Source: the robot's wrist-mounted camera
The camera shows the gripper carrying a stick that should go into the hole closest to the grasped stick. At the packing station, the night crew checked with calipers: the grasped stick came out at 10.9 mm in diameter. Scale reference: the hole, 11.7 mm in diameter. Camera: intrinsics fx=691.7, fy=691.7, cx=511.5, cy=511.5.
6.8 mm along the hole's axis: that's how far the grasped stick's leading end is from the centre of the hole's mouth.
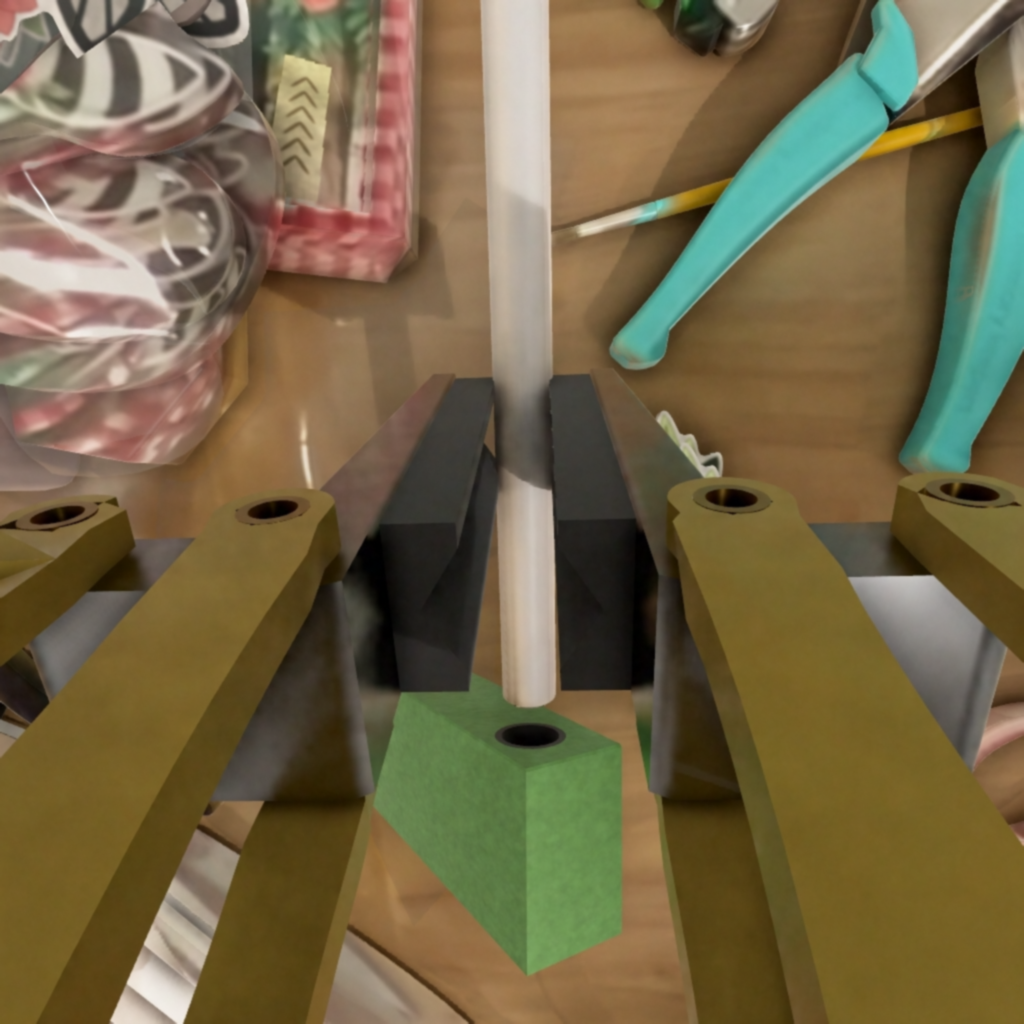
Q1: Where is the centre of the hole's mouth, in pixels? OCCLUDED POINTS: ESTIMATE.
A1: (530, 735)
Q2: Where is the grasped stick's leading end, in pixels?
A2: (529, 696)
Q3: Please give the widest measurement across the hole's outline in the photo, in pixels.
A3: 58
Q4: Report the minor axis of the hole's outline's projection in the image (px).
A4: 21
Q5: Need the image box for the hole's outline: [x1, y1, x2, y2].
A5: [501, 725, 559, 746]
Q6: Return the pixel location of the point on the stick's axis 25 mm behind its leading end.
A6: (527, 583)
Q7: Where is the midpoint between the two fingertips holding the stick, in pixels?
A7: (524, 431)
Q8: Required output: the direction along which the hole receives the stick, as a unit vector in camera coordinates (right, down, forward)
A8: [0.01, 1.00, 0.04]
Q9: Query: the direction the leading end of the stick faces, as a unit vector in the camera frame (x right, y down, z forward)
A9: [0.03, 0.97, 0.26]
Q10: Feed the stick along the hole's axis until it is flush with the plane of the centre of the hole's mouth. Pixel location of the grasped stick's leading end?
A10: (529, 728)
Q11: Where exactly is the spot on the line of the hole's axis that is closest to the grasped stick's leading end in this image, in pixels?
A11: (530, 702)
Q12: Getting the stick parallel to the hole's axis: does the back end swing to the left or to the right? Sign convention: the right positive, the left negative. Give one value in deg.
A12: 1
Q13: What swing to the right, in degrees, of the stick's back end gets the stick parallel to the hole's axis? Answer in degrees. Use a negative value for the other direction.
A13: 1
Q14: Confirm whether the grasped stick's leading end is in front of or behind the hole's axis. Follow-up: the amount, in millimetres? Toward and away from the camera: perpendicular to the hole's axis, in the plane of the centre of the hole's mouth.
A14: 3.9 mm behind
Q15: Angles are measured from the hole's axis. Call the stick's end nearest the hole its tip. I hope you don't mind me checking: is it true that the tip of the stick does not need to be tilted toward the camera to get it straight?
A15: No
